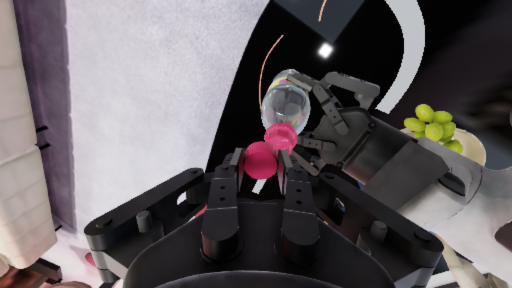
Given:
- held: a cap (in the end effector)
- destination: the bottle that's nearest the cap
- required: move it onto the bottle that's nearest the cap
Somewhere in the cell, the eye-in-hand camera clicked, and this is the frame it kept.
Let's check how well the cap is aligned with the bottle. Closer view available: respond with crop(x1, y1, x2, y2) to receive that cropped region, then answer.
crop(220, 100, 330, 210)
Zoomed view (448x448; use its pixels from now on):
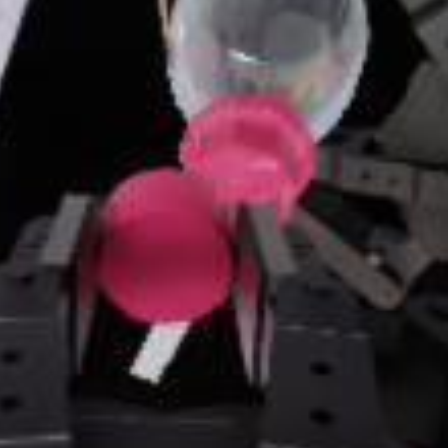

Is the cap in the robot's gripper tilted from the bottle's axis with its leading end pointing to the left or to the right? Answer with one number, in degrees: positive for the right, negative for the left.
-7

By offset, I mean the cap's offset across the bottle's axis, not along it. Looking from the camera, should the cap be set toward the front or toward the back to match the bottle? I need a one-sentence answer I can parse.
It should be set toward the front.

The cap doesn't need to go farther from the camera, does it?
No, it doesn't.

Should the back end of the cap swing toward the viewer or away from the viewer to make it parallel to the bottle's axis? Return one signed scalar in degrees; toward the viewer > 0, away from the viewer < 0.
-7

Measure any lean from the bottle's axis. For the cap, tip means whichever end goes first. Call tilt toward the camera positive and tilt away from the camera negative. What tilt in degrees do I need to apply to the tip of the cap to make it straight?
+7°

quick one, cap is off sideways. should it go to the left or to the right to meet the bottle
to the right

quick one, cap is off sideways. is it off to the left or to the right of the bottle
to the left
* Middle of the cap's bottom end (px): (167, 230)
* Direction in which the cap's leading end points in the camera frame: [0.04, -0.43, 0.90]
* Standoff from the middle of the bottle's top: 6.6 mm
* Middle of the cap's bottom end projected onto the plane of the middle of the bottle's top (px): (171, 214)
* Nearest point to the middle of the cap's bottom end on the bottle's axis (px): (238, 208)
